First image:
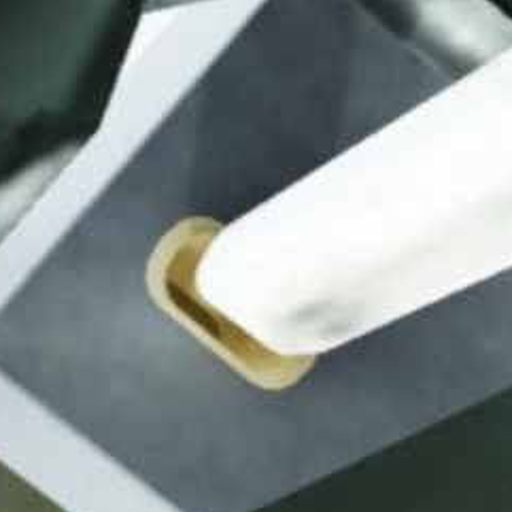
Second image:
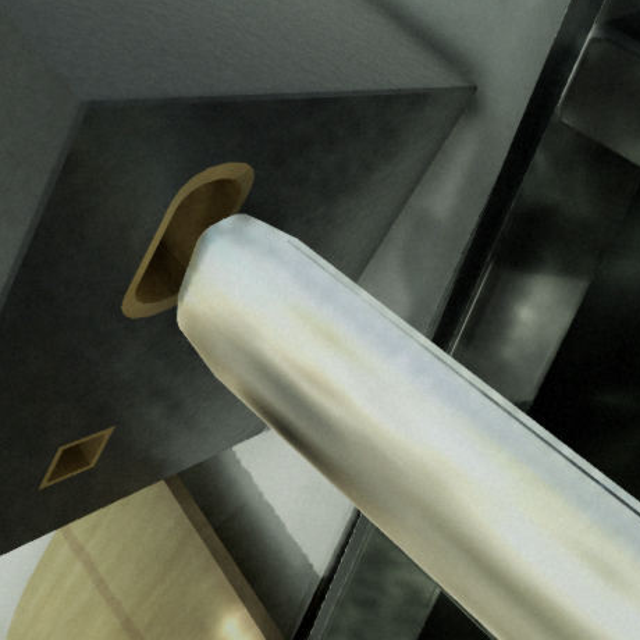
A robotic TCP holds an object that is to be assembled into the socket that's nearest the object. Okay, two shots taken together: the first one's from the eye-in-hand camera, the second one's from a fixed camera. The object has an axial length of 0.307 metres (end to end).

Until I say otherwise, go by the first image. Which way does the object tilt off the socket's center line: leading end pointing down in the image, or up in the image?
down

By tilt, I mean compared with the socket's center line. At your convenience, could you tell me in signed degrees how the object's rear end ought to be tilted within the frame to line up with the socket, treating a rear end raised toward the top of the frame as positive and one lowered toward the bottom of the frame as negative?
-9°

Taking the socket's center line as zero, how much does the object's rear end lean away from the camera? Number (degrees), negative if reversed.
-4

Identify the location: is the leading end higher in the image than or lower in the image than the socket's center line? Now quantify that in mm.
lower, 0.2 mm
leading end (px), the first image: [251, 303]
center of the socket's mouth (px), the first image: [238, 303]
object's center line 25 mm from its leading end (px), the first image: [330, 259]
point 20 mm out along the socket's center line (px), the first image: [311, 292]
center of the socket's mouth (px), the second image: [188, 242]
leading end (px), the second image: [203, 263]
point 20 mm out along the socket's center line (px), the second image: [286, 359]
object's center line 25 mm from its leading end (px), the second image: [353, 388]
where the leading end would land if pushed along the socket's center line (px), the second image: [187, 243]
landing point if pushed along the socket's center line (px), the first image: [238, 304]
